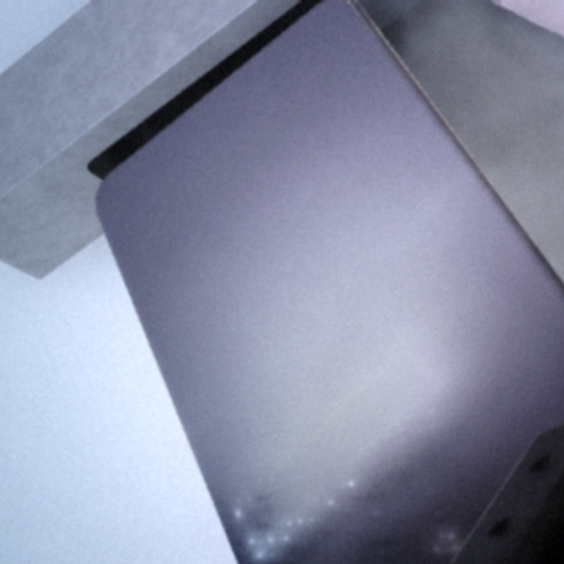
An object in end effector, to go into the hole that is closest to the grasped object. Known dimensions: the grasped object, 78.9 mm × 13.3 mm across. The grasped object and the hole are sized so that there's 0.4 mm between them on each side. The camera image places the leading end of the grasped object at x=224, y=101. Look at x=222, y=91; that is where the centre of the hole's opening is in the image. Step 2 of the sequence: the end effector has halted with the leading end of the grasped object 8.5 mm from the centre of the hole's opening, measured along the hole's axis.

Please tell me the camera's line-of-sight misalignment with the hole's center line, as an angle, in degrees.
39.1°
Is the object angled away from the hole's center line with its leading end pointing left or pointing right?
Left
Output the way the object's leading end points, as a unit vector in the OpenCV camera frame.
[-0.46, -0.74, 0.49]
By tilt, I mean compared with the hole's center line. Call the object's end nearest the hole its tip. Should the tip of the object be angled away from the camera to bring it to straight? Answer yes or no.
yes
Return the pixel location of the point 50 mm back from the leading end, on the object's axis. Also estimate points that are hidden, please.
x=308, y=252
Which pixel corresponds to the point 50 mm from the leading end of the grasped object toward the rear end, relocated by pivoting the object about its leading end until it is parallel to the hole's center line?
x=274, y=253
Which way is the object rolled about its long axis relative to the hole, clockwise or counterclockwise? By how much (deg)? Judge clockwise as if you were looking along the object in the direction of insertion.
Clockwise, 1.8°
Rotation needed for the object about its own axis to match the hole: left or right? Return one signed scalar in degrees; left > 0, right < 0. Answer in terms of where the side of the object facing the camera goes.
1.8
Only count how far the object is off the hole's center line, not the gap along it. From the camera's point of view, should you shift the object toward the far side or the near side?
The far side
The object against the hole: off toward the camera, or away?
toward the camera
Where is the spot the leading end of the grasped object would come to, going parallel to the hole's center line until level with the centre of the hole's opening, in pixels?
x=217, y=79
